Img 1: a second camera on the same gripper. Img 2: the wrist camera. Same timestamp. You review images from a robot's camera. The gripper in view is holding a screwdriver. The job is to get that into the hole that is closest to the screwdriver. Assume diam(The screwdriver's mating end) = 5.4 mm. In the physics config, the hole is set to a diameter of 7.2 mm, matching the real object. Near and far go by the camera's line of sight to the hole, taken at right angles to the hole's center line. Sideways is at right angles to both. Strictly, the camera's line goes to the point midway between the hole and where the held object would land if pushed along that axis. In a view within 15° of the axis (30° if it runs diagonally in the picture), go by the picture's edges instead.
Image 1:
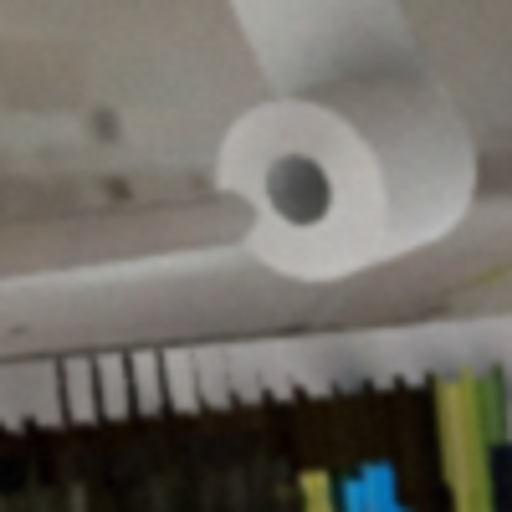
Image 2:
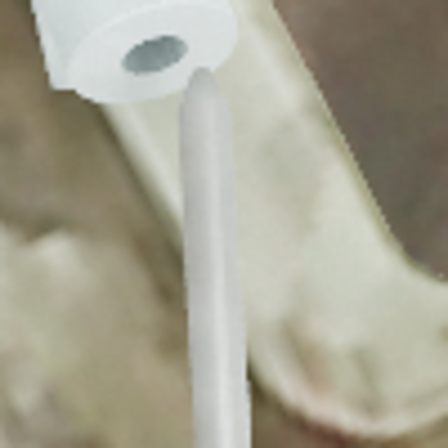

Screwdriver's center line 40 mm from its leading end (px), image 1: (78, 236)
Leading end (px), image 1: (251, 214)
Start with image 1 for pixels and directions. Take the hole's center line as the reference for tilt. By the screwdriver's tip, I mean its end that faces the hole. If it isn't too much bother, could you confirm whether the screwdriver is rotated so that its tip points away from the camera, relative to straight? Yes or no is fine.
Yes
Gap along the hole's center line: 3 mm
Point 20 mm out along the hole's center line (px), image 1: (180, 231)
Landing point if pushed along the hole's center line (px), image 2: (191, 45)
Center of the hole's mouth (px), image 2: (154, 55)
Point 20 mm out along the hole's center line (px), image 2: (214, 202)
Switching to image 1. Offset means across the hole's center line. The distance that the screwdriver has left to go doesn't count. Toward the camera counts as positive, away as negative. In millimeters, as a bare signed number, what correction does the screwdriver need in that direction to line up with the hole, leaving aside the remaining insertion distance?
4
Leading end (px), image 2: (201, 67)
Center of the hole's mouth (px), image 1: (298, 189)
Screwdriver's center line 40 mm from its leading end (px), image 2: (219, 407)
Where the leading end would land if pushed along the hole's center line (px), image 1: (269, 207)
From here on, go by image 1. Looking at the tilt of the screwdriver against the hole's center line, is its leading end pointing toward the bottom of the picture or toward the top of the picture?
Down
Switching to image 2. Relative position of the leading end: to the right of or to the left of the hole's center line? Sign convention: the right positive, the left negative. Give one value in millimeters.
4
